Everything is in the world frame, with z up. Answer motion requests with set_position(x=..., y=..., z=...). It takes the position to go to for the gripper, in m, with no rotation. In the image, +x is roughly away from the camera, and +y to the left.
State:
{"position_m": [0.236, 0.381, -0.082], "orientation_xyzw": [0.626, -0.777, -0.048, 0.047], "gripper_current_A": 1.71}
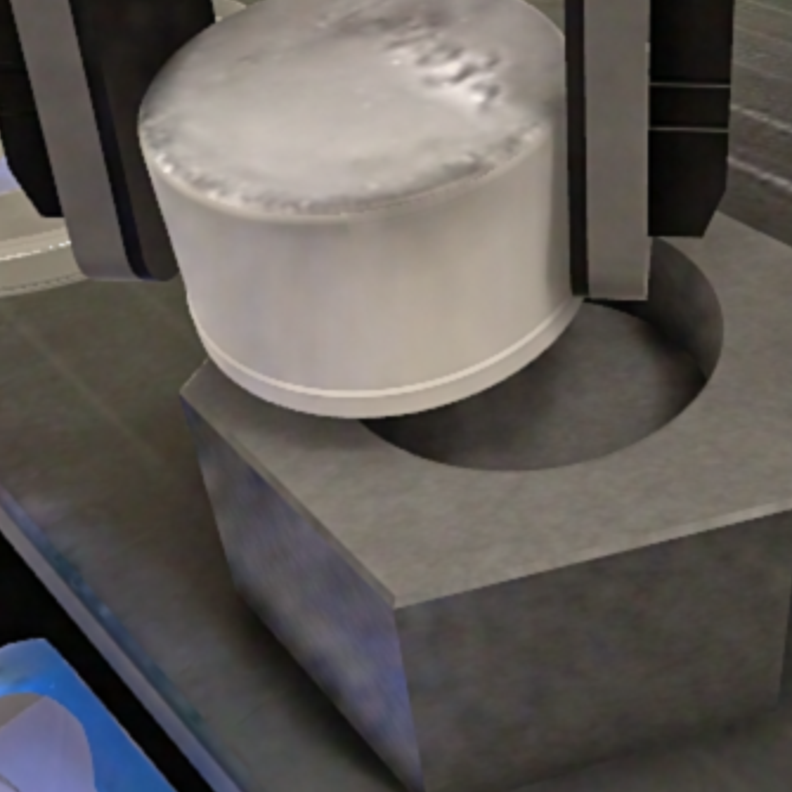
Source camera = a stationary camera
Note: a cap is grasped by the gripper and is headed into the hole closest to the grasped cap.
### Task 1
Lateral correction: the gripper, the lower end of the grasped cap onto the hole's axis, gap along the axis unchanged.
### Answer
set_position(x=0.234, y=0.368, z=-0.082)
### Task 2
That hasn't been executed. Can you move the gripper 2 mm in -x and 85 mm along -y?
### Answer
set_position(x=0.234, y=0.296, z=-0.082)
